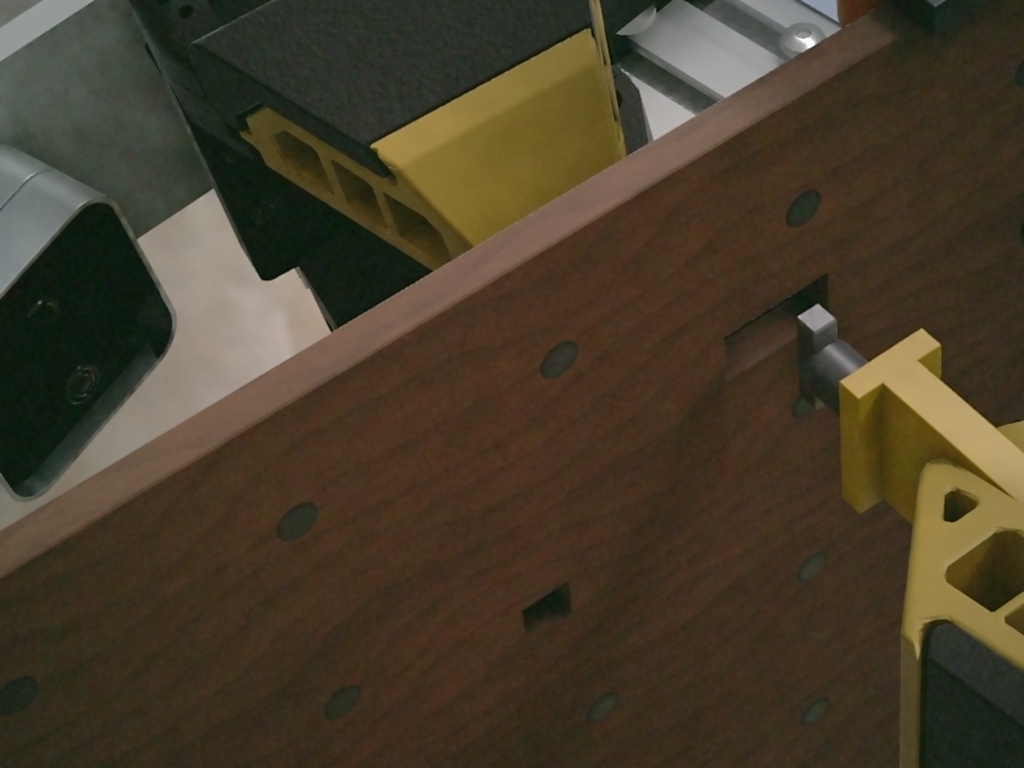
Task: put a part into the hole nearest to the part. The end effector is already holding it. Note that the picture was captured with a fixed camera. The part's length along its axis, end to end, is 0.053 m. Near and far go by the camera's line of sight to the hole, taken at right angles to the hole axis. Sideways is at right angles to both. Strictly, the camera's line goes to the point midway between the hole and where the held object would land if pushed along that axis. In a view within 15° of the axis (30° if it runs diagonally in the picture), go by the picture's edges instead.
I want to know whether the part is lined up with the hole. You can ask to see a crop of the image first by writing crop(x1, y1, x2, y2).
crop(660, 170, 1010, 520)
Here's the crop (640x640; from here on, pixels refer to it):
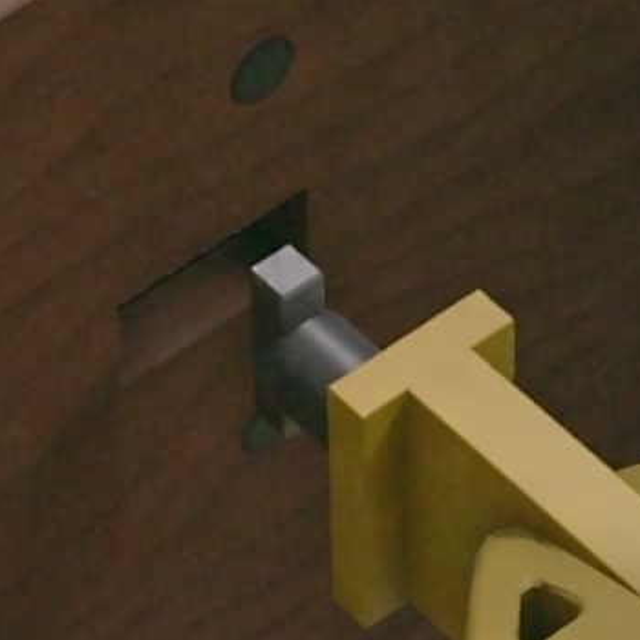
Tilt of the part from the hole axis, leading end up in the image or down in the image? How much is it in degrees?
0°
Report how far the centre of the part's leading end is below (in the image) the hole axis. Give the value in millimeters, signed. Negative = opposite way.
-0.6
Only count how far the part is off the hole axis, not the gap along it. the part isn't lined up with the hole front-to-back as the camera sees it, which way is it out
forward, toward the camera
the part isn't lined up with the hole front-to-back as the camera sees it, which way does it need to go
back, away from the camera
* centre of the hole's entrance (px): (213, 286)
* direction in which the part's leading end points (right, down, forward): [-0.58, -0.58, 0.57]
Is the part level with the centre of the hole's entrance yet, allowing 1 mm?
no
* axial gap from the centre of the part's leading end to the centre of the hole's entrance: 7.6 mm
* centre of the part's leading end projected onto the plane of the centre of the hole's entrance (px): (204, 267)
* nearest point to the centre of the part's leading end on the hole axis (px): (279, 345)
